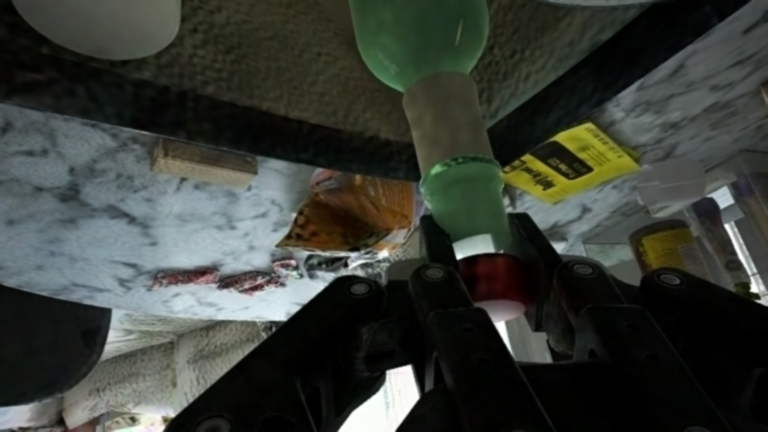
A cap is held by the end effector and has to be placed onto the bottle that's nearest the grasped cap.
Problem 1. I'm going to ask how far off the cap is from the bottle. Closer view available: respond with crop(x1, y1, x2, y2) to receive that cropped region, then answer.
crop(400, 180, 550, 330)
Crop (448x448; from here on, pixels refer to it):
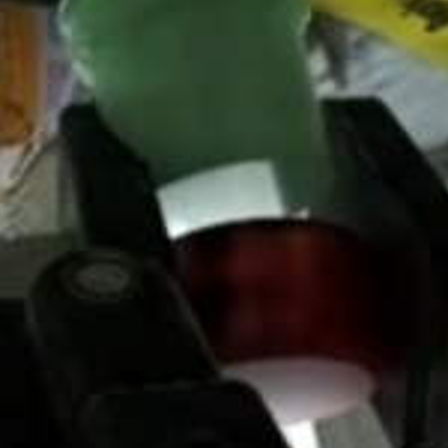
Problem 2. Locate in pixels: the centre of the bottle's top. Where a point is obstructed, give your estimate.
[230, 203]
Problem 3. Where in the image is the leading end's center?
[244, 267]
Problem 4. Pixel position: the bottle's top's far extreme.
[238, 235]
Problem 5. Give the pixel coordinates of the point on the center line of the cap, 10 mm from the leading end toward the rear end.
[259, 363]
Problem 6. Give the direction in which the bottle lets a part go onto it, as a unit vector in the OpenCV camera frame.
[-0.15, -0.90, 0.41]
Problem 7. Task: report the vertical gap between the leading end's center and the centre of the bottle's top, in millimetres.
6.8 mm
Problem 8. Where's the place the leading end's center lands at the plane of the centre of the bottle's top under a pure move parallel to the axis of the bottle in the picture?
[229, 204]
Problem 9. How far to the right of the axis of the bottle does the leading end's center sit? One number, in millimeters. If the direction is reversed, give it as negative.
-0.1
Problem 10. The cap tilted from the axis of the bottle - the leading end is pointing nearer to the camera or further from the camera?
Further
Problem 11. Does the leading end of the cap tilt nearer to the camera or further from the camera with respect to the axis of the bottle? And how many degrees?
Further, 6°
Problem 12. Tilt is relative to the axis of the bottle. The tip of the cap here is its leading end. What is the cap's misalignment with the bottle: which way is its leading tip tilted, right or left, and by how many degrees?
Right, 4 degrees
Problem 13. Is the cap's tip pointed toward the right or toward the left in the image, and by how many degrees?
Toward the right, 4°
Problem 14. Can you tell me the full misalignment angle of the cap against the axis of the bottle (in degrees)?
8°
